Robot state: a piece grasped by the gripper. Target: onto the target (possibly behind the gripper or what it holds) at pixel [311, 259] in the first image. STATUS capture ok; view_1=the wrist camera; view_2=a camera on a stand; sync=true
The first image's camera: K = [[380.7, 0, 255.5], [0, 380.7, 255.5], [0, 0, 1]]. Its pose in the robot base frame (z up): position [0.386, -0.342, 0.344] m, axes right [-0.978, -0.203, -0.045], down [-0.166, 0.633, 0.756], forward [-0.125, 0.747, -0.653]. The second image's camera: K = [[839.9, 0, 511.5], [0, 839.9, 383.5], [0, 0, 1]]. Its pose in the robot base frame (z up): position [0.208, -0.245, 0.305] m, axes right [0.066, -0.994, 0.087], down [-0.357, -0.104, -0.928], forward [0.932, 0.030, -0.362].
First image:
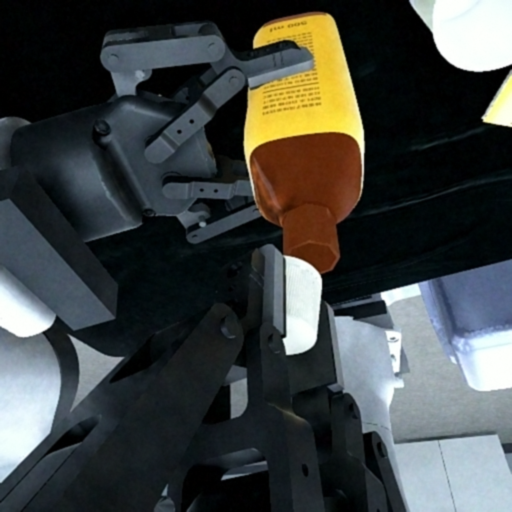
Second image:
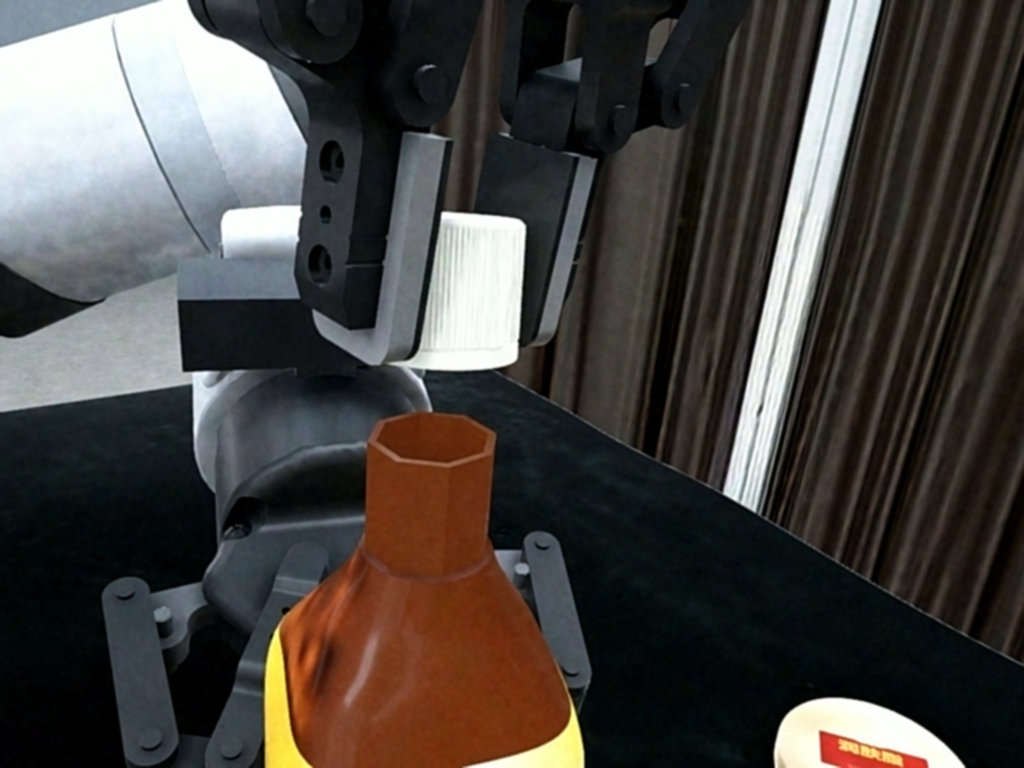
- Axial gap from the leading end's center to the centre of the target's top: 11.9 mm
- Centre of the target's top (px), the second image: [433, 436]
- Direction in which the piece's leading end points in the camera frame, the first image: [0.19, -0.74, 0.64]
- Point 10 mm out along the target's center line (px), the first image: [312, 278]
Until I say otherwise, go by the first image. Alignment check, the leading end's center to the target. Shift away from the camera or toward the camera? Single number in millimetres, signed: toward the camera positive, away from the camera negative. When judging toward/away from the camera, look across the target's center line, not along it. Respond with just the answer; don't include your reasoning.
-2.2
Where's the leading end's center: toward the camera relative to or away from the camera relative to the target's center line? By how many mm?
Toward, 2.2 mm
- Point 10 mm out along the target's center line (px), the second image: [436, 384]
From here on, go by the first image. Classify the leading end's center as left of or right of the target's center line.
Left
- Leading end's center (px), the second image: [439, 353]
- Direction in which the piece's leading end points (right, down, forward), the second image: [-0.07, 0.97, 0.23]
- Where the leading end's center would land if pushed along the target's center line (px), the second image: [435, 411]
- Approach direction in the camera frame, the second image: [-0.09, 0.93, 0.36]
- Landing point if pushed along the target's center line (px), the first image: [284, 256]
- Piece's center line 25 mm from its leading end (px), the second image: [445, 216]
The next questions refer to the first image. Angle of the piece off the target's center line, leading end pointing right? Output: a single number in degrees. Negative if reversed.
8
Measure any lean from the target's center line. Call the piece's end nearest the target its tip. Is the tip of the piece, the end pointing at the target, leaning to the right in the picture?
Yes
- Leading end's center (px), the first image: [284, 279]
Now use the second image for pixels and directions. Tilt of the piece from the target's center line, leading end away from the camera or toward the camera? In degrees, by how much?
Toward, 8°
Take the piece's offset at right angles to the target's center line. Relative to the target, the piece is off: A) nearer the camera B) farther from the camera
B
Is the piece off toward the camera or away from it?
away
